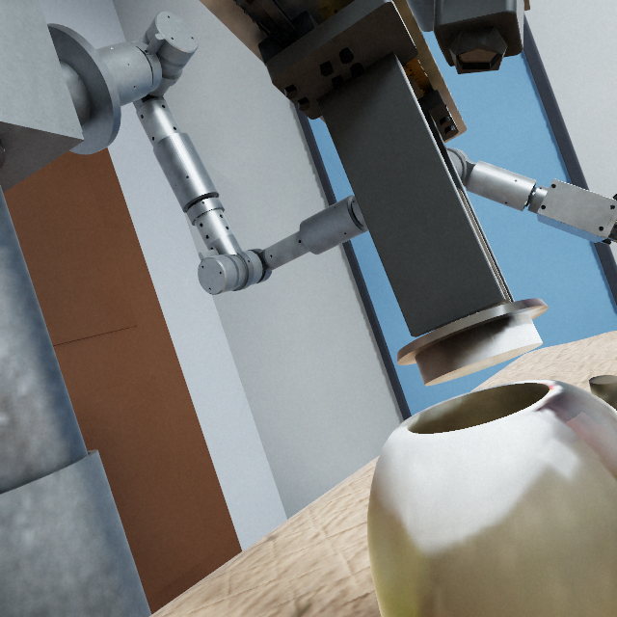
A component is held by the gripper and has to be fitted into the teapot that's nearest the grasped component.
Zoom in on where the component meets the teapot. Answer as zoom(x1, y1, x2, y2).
zoom(307, 230, 617, 540)
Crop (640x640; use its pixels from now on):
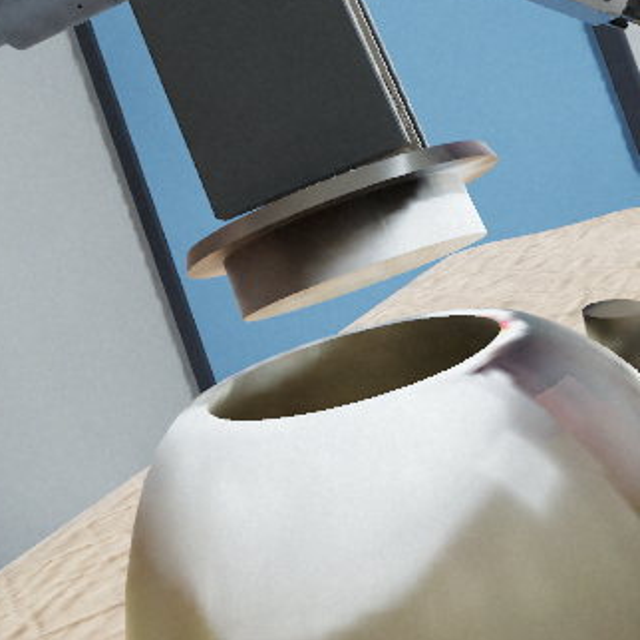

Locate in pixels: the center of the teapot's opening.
(348, 365)

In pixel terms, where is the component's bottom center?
(362, 278)

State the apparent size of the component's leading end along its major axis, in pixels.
259

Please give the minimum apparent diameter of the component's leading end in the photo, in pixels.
19

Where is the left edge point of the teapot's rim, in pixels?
(206, 405)

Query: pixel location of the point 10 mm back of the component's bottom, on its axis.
(334, 213)

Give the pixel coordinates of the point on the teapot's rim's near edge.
(358, 402)

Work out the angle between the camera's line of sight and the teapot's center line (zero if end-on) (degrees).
77

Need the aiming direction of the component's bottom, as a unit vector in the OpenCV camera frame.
[0.31, 0.91, -0.27]

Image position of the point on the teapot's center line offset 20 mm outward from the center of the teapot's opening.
(298, 223)

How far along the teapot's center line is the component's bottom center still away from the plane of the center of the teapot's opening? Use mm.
9 mm

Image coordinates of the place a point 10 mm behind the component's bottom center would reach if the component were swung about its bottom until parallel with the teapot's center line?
(338, 211)

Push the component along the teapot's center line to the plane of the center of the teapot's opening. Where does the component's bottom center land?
(383, 339)

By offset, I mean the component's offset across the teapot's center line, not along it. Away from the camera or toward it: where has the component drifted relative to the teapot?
Away from it

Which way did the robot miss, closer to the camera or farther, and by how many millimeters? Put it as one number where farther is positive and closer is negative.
+9 mm

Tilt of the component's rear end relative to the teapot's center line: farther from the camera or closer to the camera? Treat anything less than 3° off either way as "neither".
farther

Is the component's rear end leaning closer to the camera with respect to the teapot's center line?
no

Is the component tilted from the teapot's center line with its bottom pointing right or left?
right

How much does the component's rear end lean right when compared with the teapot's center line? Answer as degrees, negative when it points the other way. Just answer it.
-3
